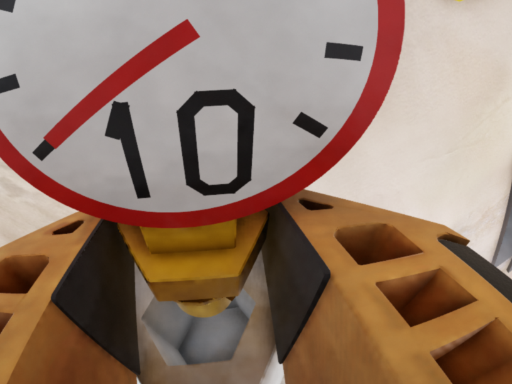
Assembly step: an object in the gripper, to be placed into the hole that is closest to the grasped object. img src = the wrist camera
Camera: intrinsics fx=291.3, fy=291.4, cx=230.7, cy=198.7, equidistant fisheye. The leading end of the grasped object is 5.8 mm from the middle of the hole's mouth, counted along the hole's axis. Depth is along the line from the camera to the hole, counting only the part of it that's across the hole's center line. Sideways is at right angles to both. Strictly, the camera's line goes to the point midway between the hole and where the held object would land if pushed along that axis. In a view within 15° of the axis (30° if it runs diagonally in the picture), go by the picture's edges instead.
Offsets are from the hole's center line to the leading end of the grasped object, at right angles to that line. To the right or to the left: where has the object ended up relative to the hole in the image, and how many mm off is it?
To the right, 5 mm
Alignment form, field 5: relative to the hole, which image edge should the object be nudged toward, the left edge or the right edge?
Left edge
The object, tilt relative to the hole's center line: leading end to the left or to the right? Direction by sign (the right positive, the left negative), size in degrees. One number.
-8
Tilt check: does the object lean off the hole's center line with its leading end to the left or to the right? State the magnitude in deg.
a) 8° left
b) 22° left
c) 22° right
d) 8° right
a
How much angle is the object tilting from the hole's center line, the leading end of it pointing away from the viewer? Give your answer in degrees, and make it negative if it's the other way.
6
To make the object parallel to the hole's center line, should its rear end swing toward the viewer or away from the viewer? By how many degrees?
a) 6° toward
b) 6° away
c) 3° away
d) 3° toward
b
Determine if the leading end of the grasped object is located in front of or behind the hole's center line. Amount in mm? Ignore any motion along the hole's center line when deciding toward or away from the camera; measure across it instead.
0 mm
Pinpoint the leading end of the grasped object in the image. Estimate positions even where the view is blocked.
(204, 293)
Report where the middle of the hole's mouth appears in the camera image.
(195, 312)
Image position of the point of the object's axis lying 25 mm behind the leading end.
(193, 232)
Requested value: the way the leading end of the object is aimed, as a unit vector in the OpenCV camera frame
[0.00, 0.70, 0.71]
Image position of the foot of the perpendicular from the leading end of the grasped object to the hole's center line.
(189, 303)
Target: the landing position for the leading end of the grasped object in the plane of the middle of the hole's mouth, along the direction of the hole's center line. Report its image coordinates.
(209, 302)
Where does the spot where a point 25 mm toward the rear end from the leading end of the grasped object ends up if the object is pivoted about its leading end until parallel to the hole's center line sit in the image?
(170, 233)
